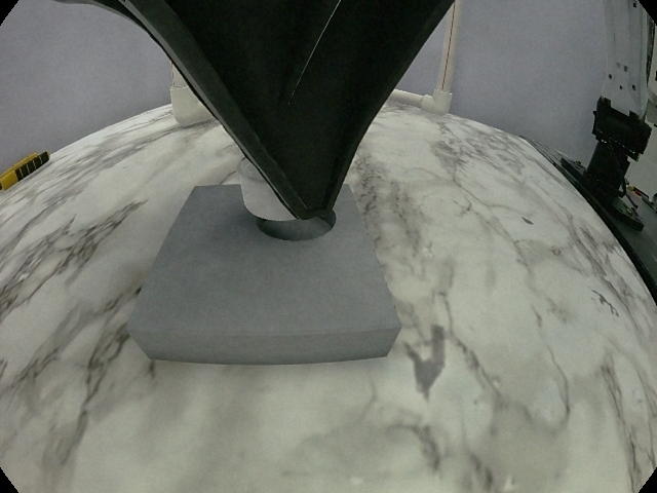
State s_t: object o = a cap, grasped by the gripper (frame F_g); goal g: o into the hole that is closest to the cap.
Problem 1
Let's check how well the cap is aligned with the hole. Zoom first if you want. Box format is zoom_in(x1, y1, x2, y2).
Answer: zoom_in(200, 130, 380, 310)
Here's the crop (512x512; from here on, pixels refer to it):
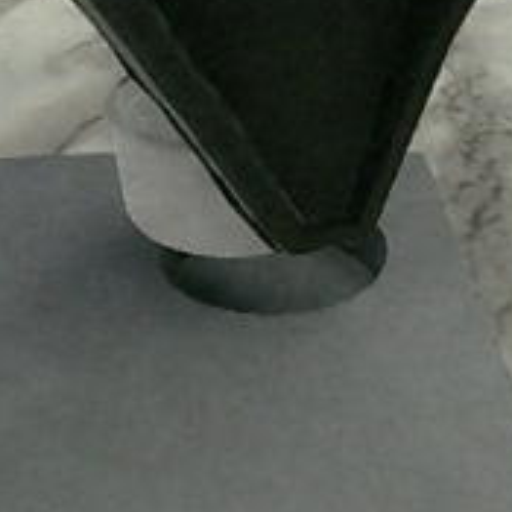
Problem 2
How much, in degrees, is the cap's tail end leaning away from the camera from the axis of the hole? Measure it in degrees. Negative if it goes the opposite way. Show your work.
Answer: Bottom at (242, 192)
10 mm back along its center line: (237, 122)
If it were straight, that would be at (242, 121)
The difference has a component of 1.2 px towards the camera
At about 3.37 px/mm, that's 1.2 / 3.37 = 0.4 mm
Its tail end leans asin(0.4 / 10) = 2° that way, so its bottom points away from the camera
Final answer: -2
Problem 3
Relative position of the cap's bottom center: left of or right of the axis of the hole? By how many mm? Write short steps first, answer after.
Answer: Bottom at (242, 192), hole at (271, 242)
Gap along the axis ≈ 8.9 mm
Pushed straight in, it lands at (243, 250)
Its miss has a component of 28.4 px left
Scale that way ≈ 7.37 px/mm
Offset = 28.4 / 7.37 = 3.9 mm
Final answer: left, 3.9 mm
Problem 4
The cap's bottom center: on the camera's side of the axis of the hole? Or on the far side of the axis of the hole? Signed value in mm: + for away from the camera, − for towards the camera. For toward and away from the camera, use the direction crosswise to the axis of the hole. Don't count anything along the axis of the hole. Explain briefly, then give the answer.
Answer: Bottom at (242, 192), hole at (271, 242)
Gap along the axis ≈ 8.9 mm
Pushed straight in, it lands at (243, 250)
Its miss has a component of 7.6 px towards the camera
Scale that way ≈ 4.07 px/mm
Offset = 7.6 / 4.07 = 1.9 mm
Final answer: -1.9
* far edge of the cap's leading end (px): (244, 138)
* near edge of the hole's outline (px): (273, 315)
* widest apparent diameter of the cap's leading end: 232 px
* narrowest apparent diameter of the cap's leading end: 122 px
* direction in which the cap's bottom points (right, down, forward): [-0.03, 0.74, 0.67]
